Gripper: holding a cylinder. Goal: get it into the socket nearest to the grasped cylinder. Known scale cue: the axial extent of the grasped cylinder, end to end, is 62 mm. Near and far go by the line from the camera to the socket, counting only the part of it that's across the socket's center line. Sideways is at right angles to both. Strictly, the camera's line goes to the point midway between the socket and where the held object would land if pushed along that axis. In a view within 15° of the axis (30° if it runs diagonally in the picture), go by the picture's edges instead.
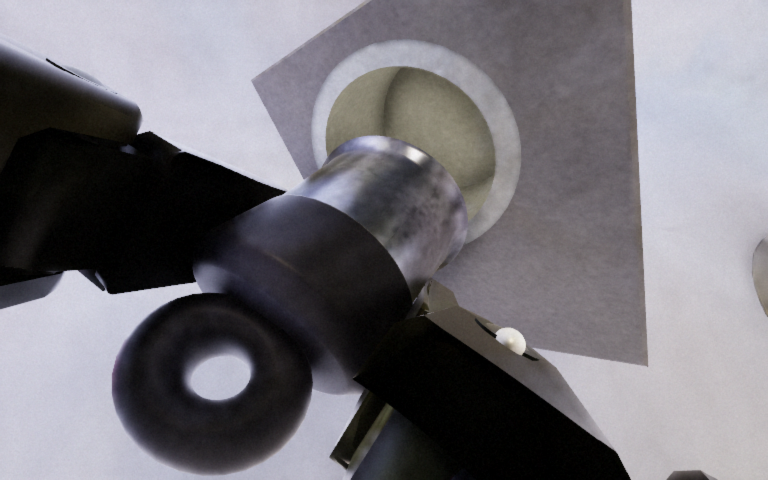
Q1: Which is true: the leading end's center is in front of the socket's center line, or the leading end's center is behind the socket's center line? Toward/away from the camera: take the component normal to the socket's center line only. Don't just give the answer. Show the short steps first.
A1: Leading end at [386, 212], socket at [399, 164]
Gap along the axis ≈ 3.0 mm
Pushed straight in, it lands at [391, 207]
Its miss has a component of 34.3 px away from the viewer
Scale that way ≈ 3.06 px/mm
Offset = 34.3 / 3.06 = 11.2 mm
Answer: behind
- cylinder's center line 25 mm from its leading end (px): [326, 274]
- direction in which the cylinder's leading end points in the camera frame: [0.50, -0.56, 0.66]
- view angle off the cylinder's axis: 45 degrees
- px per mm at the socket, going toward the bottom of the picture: 4.3
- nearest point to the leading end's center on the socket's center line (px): [393, 170]
